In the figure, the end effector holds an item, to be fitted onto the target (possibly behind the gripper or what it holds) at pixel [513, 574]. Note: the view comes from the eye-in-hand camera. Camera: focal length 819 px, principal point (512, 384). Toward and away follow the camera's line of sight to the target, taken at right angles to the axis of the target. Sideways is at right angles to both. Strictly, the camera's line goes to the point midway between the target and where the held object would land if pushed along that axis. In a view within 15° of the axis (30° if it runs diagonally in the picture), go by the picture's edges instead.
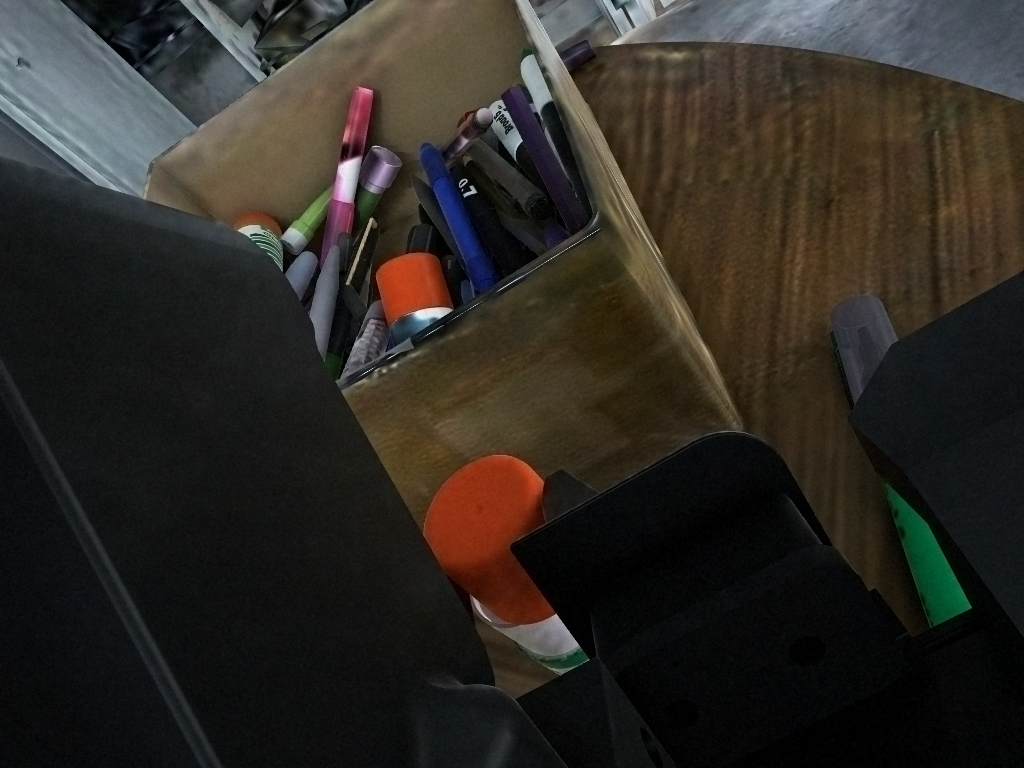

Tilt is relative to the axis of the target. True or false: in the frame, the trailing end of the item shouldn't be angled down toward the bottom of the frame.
False
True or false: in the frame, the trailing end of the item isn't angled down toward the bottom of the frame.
True
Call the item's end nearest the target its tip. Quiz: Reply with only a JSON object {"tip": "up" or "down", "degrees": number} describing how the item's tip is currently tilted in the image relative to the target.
{"tip": "down", "degrees": 4.3}
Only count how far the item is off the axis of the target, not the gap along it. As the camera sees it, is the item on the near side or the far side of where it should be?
the near side
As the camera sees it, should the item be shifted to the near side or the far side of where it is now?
the far side
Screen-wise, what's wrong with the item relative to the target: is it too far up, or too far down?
It's too far up on the screen.
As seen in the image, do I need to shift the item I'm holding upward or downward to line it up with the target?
downward
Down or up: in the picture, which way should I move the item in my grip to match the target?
down
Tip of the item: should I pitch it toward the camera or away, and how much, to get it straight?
Away, 2.6°
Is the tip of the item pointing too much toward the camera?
Yes
